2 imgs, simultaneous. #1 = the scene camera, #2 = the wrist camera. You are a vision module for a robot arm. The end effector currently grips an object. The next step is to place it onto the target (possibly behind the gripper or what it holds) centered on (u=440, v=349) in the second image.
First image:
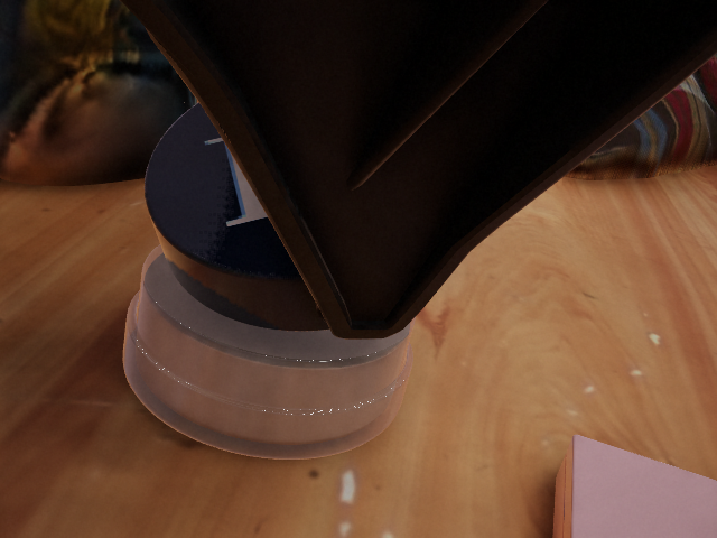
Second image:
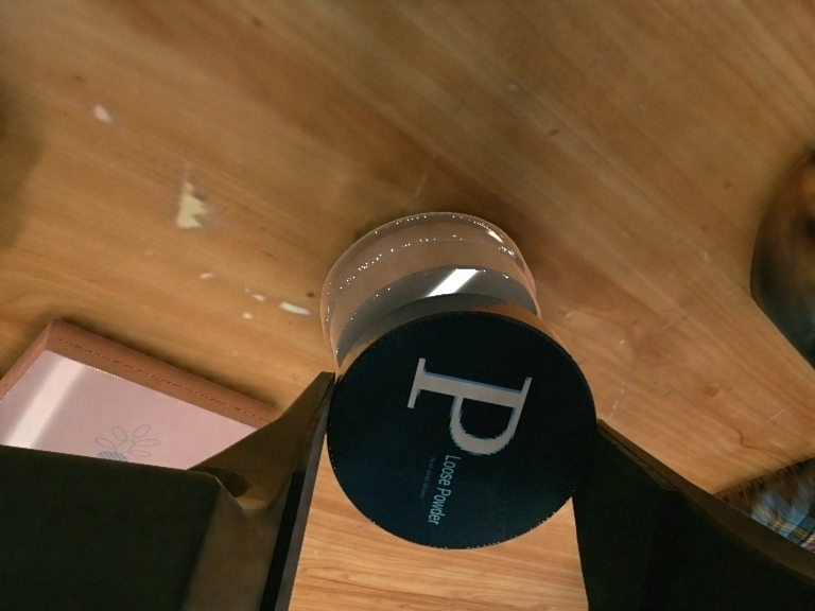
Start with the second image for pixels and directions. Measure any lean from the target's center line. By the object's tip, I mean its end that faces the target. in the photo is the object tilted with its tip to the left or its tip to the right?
right

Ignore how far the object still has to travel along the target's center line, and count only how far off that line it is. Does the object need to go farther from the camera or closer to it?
Closer to the camera, by 5.2 mm.

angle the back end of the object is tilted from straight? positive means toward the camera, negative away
+27°
